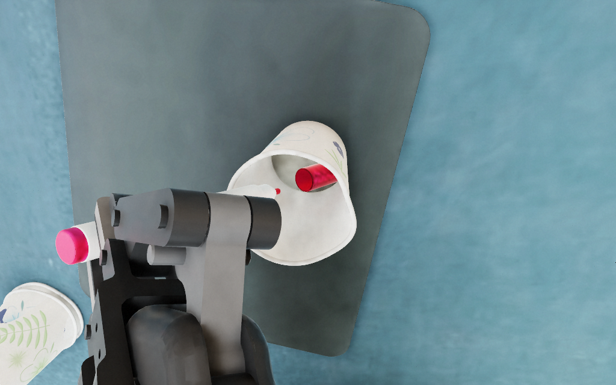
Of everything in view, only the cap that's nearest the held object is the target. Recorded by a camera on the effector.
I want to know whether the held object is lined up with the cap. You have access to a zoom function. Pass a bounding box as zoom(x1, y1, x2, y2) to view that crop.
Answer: zoom(230, 150, 330, 250)
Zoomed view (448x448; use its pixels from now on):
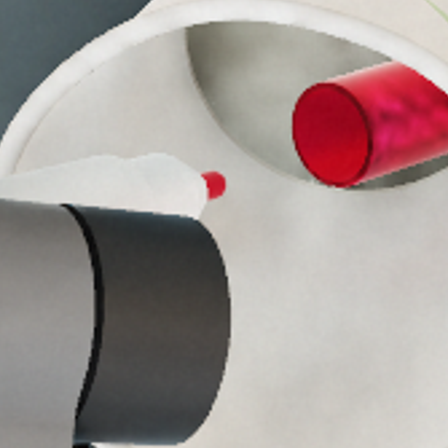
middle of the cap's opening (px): (330, 135)
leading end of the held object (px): (218, 183)
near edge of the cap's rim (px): (364, 124)
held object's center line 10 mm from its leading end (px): (176, 194)
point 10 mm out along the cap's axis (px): (284, 149)
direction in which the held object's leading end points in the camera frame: [0.51, -0.15, 0.85]
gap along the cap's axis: 23 mm
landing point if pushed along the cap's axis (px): (328, 147)
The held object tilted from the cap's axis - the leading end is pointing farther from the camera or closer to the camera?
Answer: farther
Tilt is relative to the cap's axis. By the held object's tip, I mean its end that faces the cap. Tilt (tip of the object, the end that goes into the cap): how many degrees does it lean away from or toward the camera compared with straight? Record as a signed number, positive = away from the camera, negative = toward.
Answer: 11°
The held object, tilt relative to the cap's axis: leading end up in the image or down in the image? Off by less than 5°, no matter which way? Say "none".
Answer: none
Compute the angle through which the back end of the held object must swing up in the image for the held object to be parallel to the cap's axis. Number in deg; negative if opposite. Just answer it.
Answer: -2
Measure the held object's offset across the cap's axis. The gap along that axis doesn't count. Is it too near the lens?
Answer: No
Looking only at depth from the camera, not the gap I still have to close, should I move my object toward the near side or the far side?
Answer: Toward the near side.
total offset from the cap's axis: 2 mm
